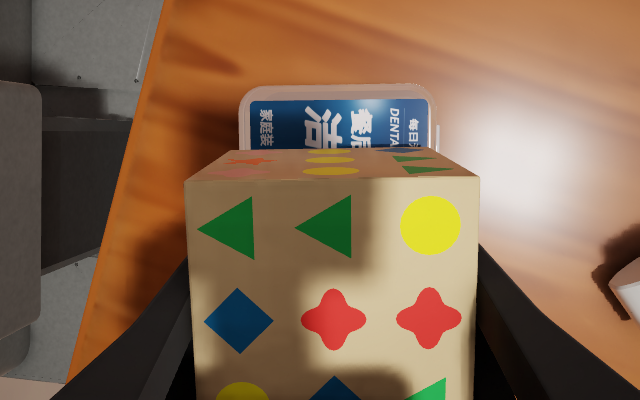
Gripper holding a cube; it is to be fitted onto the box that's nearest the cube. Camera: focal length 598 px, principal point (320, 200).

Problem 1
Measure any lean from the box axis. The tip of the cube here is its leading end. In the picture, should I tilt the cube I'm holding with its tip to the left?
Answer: No

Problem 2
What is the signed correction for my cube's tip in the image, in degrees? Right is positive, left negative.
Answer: 6°

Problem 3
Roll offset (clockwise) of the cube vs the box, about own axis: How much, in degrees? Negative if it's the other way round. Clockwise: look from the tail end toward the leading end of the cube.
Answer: 0

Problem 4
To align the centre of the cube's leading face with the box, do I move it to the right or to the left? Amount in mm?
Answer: right, 0.4 mm
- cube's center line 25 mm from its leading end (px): (331, 272)

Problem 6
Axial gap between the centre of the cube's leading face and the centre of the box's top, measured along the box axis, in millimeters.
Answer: Can't tell exactly when looking along the axis: about 5 to 24 mm. A look from the side would help.
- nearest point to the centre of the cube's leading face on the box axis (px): (332, 241)
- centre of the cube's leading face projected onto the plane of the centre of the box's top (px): (333, 239)

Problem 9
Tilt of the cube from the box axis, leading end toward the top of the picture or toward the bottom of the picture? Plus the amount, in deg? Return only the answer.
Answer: up, 4 degrees

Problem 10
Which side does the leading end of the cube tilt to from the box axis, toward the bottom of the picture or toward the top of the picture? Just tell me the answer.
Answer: up
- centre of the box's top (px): (335, 236)
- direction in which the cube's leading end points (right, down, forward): [0.01, -0.19, 0.98]
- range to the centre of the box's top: 17.8 cm
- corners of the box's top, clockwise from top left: (236, 86), (437, 82), (432, 384), (242, 376)

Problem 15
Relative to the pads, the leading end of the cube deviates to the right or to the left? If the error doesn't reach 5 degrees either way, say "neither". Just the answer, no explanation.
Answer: neither

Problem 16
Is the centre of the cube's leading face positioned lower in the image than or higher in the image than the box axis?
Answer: lower

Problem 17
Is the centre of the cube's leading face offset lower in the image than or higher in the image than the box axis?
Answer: lower
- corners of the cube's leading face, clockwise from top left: (229, 149), (429, 146), (426, 335), (237, 337)
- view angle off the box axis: 11 degrees
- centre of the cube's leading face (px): (330, 245)
